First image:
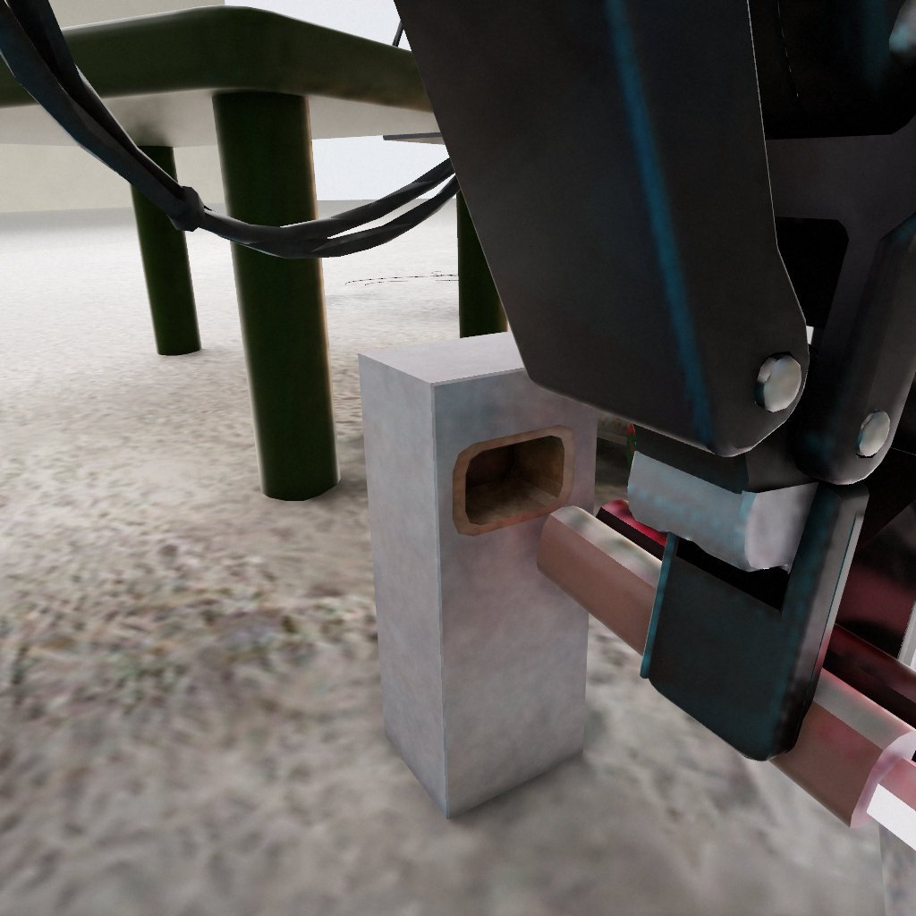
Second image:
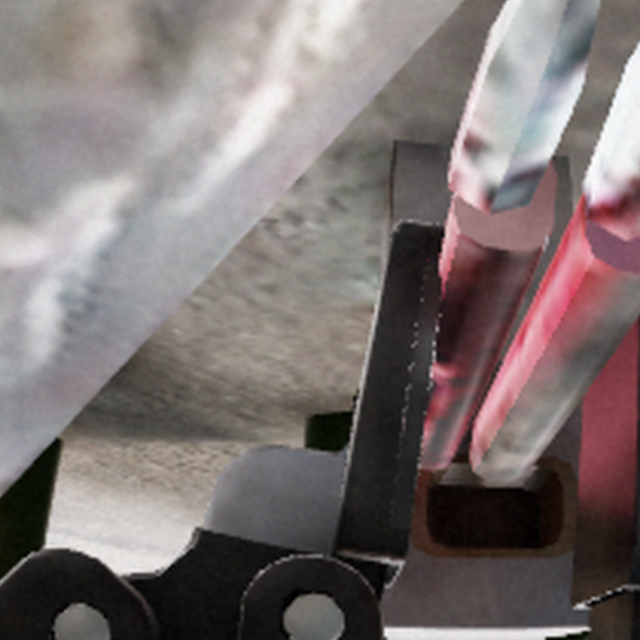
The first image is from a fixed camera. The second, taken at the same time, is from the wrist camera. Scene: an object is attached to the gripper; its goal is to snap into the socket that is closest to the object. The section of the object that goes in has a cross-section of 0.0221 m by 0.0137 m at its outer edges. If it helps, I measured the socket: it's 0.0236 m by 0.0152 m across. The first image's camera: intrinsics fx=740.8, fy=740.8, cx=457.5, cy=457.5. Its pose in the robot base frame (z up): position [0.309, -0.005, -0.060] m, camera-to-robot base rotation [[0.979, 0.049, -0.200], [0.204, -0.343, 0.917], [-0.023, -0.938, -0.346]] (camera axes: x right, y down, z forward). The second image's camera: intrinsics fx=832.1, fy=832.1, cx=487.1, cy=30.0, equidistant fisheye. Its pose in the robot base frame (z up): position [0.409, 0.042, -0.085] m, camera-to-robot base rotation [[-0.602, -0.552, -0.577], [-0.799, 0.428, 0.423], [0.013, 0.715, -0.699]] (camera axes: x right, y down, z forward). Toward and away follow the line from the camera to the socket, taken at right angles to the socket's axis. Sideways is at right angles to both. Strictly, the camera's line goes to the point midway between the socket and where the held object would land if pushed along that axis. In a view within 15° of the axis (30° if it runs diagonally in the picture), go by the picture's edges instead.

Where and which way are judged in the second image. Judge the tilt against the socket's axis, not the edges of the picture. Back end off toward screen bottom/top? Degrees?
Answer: Toward screen top, 5°
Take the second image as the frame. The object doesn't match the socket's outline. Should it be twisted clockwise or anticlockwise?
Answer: anticlockwise
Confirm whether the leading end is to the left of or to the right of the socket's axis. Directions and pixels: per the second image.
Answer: left
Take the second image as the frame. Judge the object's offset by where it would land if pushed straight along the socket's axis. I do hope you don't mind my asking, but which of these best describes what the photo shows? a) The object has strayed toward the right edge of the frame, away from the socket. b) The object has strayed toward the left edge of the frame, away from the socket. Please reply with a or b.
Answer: b
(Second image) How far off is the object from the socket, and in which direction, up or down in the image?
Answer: 8.7 mm up
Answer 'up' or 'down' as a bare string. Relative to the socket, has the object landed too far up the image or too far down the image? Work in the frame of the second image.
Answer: up
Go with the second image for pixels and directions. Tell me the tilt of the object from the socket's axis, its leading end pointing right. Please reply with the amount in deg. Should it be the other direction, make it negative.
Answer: -1
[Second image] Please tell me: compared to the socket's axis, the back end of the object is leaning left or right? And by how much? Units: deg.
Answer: 1° right
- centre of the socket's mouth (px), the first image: (516, 479)
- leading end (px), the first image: (584, 535)
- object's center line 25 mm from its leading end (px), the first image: (682, 603)
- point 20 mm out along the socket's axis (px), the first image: (583, 515)
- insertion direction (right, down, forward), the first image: [-0.51, -0.29, 0.81]
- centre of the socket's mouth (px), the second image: (496, 506)
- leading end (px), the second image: (465, 437)
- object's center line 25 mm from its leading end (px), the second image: (496, 372)
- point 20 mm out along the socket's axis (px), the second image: (521, 480)
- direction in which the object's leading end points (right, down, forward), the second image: [-0.19, 0.75, 0.64]
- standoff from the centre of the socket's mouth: 12.4 mm
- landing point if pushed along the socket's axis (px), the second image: (454, 456)
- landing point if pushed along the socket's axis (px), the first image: (544, 512)
